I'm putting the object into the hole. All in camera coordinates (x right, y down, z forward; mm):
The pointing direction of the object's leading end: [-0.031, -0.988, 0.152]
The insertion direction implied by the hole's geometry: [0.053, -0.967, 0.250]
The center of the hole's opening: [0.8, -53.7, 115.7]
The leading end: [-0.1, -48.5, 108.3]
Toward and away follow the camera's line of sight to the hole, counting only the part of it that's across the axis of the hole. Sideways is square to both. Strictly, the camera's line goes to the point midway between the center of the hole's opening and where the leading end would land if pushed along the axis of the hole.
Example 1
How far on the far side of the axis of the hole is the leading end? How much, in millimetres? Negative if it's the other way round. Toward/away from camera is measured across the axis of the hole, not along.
-6
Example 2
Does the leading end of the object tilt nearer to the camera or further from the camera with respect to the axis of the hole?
nearer
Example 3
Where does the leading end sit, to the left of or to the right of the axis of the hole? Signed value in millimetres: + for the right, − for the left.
-1
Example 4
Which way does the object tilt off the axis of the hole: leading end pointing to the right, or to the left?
left
